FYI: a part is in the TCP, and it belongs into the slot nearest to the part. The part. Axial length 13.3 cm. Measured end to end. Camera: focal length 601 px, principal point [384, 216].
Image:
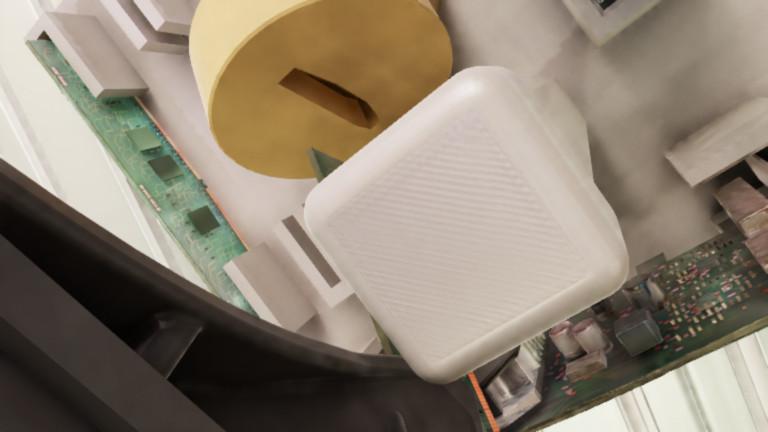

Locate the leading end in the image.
[348, 167]
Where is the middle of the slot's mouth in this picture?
[337, 100]
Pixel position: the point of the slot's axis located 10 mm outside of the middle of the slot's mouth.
[349, 128]
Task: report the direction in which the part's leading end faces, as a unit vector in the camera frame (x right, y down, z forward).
[-0.36, -0.81, 0.47]
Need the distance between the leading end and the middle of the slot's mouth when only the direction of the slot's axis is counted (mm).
17 mm
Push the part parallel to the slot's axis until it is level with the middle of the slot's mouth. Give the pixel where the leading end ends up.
[327, 117]
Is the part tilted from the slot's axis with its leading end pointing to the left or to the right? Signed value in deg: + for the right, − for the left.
-0.1
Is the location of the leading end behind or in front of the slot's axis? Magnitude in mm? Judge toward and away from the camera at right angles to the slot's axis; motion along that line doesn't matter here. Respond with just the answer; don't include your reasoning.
Behind, 5 mm
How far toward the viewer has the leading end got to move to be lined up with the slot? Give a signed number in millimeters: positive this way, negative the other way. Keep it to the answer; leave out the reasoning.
5
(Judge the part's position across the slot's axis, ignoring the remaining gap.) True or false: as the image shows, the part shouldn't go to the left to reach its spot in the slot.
True
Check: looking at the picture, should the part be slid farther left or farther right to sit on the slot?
Farther right
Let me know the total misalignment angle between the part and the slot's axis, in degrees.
0.6°
